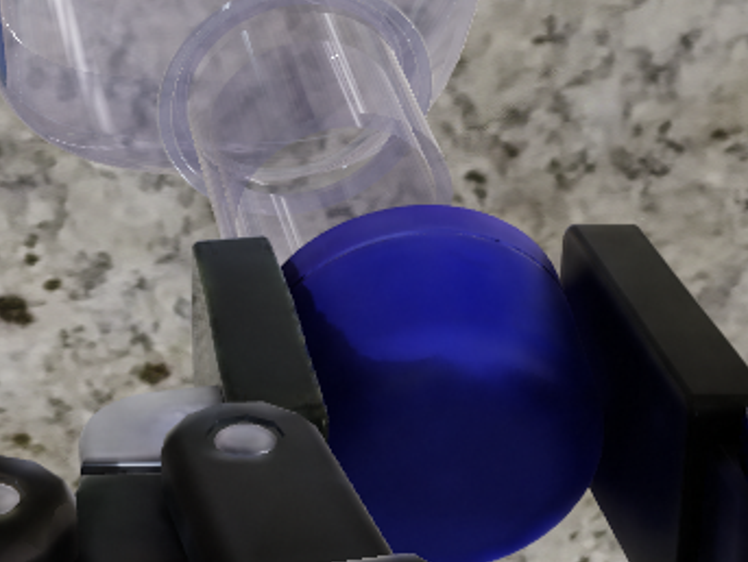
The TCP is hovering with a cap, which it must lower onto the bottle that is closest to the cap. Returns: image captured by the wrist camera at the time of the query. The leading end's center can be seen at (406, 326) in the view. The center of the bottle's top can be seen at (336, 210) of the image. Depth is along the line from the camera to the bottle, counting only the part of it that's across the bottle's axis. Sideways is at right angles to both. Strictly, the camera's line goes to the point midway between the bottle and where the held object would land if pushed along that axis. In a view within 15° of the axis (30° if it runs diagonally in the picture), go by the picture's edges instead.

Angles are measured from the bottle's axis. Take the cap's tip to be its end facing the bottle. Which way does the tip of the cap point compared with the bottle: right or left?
Right
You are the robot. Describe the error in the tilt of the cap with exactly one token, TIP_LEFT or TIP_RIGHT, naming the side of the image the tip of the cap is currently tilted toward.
TIP_RIGHT
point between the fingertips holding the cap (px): (406, 323)
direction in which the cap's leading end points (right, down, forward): [-0.05, -0.57, 0.82]
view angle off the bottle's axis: 40 degrees
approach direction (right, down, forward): [-0.13, -0.55, 0.82]
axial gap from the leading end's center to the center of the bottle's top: 19.6 mm
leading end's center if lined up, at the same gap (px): (382, 331)
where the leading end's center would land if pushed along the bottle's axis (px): (358, 206)
